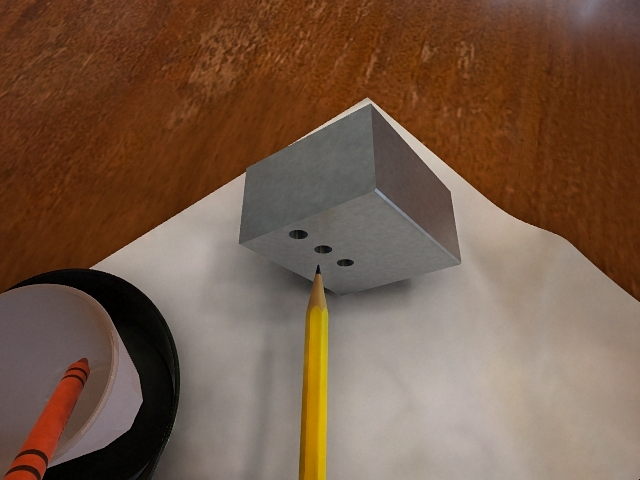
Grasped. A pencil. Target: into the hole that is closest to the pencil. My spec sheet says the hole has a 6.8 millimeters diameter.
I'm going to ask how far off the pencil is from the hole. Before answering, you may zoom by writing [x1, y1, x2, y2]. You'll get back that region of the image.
[230, 200, 380, 350]
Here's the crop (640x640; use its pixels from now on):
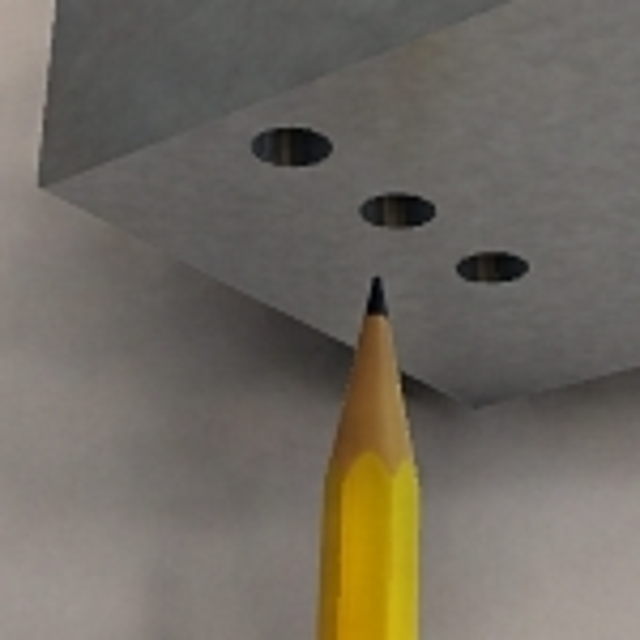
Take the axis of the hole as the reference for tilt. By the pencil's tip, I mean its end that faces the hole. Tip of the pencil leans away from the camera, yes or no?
Yes
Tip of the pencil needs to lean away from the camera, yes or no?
No
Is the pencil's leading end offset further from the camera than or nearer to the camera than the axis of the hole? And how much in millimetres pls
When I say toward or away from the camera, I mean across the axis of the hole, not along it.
0 mm
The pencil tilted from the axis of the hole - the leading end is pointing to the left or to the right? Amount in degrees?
right, 1 degree
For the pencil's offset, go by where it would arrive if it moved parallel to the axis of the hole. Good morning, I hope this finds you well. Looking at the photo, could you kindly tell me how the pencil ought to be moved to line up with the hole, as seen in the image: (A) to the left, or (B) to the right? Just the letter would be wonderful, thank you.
B
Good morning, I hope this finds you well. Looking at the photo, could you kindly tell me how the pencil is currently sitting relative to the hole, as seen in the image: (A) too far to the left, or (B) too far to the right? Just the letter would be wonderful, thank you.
A
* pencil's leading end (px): [377, 275]
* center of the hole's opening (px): [397, 211]
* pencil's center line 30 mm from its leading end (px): [366, 612]
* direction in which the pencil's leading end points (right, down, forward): [0.03, -0.85, 0.53]
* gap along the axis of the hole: 6 mm
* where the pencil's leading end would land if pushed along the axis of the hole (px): [377, 210]
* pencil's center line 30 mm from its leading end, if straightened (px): [373, 620]
